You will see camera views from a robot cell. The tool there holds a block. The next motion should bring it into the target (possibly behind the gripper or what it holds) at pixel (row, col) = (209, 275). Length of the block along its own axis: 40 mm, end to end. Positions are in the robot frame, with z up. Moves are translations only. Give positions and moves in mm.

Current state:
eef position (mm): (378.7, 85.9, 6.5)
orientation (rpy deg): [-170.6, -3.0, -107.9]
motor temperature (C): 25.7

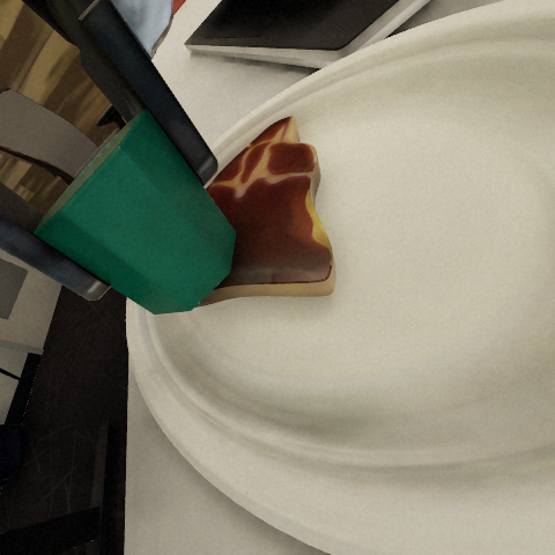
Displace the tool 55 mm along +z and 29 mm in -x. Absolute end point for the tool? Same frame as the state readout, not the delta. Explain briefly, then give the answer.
Now at (378.7, 85.9, 6.5)
Move by (-29.0, 0.0, 55.0)
x: 378.7 - 29.0 = 349.7
y: 85.9 + 0.0 = 85.9
z: 6.5 + 55.0 = 61.5
Answer: (349.7, 85.9, 61.5)
